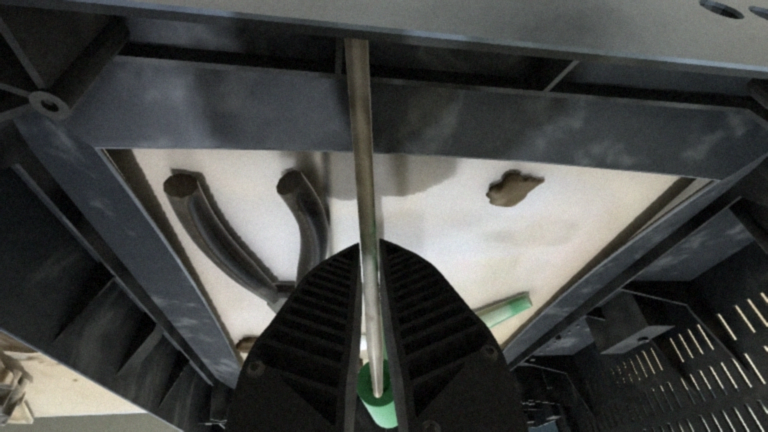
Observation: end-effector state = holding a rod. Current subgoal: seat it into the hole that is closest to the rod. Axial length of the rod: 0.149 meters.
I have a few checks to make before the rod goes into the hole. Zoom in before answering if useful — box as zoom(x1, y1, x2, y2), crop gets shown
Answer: zoom(330, 332, 430, 432)
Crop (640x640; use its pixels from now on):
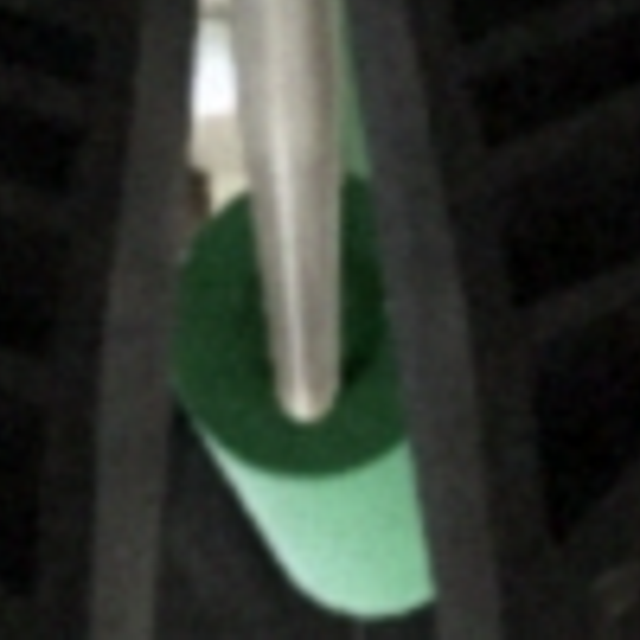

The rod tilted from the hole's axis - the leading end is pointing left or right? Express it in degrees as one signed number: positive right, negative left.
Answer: -4

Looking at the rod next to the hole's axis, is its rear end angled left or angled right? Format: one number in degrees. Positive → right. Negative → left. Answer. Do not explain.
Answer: 4

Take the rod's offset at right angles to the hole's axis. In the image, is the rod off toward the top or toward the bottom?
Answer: Bottom

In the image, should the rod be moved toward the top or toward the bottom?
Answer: Top

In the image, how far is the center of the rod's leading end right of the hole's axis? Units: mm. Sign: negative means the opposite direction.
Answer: 0.7

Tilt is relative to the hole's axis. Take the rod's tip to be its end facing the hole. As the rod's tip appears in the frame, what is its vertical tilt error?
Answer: Tip tilted down

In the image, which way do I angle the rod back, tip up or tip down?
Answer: Tip up
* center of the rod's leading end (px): (307, 391)
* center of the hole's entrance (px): (311, 317)
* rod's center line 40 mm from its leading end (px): (286, 53)
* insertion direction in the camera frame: [0.09, 0.62, 0.78]
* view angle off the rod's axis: 27°
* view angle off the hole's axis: 15°

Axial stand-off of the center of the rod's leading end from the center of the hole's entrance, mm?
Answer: Unclear from nearly end-on: probably 2 to 23 mm. A look from the side would help.
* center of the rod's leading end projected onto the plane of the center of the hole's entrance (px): (319, 420)
